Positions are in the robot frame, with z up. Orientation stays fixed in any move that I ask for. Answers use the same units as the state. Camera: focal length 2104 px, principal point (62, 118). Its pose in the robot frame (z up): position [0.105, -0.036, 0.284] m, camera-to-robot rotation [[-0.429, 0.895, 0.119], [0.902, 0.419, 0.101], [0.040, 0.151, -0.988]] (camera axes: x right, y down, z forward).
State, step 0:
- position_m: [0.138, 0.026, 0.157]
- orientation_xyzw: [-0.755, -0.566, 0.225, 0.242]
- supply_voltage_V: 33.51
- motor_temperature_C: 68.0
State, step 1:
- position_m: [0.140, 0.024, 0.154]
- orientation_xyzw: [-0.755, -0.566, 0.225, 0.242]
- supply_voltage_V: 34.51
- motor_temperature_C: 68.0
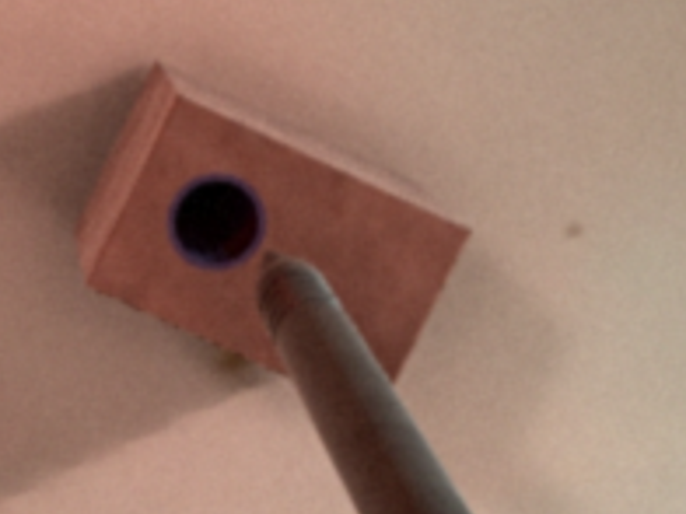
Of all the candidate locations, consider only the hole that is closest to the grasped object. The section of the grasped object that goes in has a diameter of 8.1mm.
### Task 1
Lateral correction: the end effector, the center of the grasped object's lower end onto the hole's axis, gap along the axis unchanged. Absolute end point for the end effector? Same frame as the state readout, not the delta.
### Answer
[0.140, 0.018, 0.154]
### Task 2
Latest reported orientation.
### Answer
[-0.755, -0.566, 0.225, 0.242]
